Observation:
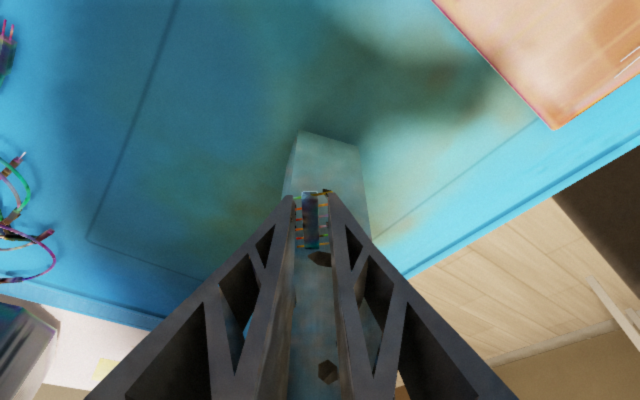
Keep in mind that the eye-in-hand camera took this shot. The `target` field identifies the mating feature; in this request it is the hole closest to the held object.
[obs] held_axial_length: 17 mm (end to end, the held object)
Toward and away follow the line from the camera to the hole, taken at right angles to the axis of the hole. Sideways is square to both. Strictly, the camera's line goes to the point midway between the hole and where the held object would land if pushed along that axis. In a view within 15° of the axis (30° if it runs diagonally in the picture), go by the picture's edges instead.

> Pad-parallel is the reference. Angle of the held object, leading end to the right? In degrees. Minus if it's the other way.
-1.6

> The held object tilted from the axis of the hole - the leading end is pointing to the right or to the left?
Right

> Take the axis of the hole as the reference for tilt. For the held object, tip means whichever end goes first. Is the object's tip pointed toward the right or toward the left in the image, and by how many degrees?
Toward the right, 16.6°

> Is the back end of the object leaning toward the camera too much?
Yes

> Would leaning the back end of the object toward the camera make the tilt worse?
Yes

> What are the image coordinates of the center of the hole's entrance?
(327, 259)

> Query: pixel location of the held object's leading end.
(314, 247)

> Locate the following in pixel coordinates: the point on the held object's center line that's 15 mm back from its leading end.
(313, 200)

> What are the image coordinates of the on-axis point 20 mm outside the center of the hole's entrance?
(359, 202)

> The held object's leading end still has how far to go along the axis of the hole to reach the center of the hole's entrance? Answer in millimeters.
3.0 mm

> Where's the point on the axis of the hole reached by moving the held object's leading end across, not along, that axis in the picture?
(331, 252)

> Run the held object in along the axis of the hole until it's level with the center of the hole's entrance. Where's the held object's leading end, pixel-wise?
(310, 254)

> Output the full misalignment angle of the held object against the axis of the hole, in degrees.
18.0°
